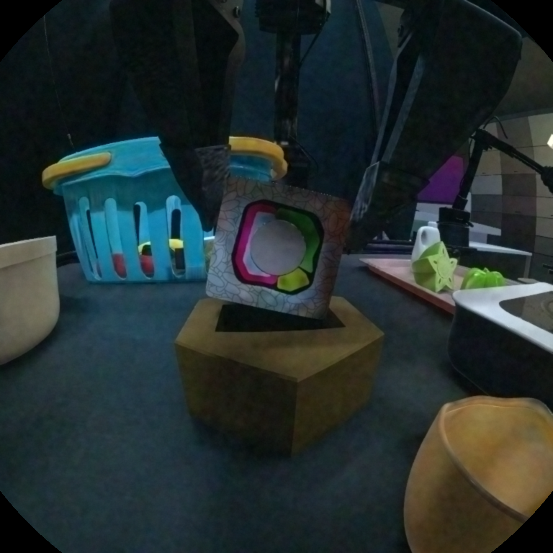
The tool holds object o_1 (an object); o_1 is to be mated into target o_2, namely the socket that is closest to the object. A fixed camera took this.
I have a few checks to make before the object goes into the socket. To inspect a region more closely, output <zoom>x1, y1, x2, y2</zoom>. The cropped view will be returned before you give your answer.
<zoom>100, 180, 380, 460</zoom>
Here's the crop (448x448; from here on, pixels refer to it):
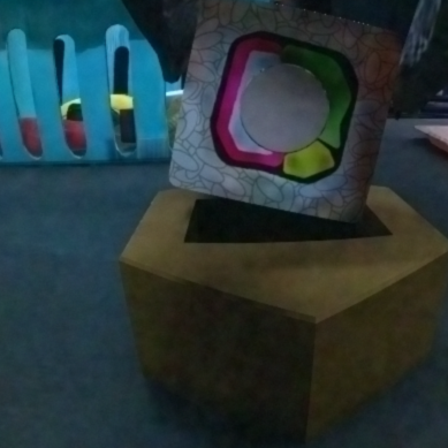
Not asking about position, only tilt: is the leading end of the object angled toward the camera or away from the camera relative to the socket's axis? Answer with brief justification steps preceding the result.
If it were straight, the object would be seen about 71° from end-on
It's seen about 75° from end-on
Its rear end leans 75 - 71 = 4° away from the camera, so its leading end points toward the camera
Answer: toward
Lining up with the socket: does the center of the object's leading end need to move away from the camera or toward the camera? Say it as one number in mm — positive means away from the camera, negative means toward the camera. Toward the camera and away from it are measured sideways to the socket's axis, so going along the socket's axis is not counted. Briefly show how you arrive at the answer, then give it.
Leading end at (266, 192), socket at (284, 216)
Gap along the axis ≈ 4.1 mm
Pushed straight in, it lands at (266, 210)
Its miss has a component of 6.1 px away from the camera
Scale that way ≈ 1.79 px/mm
Offset = 6.1 / 1.79 = 3.4 mm
Answer: -3.4
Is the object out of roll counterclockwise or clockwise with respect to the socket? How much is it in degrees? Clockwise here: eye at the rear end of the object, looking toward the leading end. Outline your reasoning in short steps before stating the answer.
Across its leading end, its midline runs from (181, 173) to (350, 209)
Matched to the socket, that would run from (179, 176) to (348, 206)
So it's rolled about 7° clockwise
Answer: clockwise, 7°
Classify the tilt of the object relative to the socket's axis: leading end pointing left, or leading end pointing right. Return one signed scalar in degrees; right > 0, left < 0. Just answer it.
-11
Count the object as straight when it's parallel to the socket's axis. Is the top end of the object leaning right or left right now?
Right
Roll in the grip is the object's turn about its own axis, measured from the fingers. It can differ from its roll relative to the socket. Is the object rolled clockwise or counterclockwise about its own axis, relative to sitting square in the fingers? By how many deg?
counterclockwise, 8°
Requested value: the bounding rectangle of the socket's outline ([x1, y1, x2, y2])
[183, 195, 394, 243]
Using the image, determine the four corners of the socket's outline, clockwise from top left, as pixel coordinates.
(196, 198), (358, 195), (394, 235), (183, 243)
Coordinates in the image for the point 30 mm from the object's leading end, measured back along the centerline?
(296, 50)
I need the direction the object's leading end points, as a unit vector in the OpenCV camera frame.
[-0.21, 0.97, 0.15]
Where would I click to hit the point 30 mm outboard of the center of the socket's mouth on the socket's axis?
(287, 67)
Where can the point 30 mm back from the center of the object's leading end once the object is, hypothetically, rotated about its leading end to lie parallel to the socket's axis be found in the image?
(267, 46)
